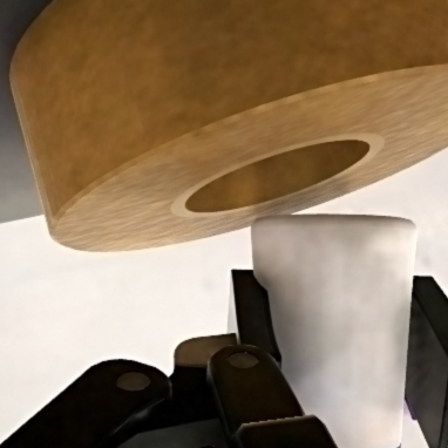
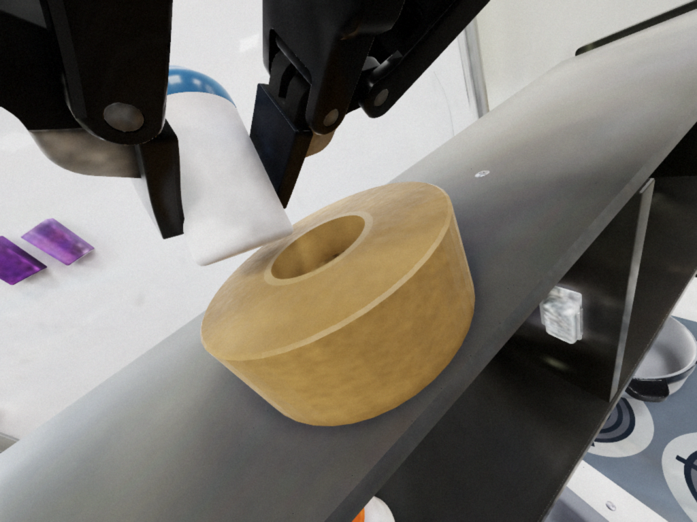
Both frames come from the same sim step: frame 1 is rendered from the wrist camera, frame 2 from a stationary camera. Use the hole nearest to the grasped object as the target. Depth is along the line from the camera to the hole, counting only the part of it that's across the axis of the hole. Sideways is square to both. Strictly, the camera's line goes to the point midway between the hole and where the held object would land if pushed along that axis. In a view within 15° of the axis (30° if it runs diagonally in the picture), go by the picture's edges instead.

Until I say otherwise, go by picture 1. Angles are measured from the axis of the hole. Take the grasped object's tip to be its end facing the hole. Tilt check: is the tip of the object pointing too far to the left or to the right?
right
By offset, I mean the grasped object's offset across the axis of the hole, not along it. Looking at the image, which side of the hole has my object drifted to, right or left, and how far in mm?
Right, 8 mm
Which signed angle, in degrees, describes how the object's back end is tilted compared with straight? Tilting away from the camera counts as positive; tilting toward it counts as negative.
+5°
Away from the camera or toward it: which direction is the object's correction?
Toward the camera.
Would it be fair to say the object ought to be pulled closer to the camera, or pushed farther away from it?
pulled
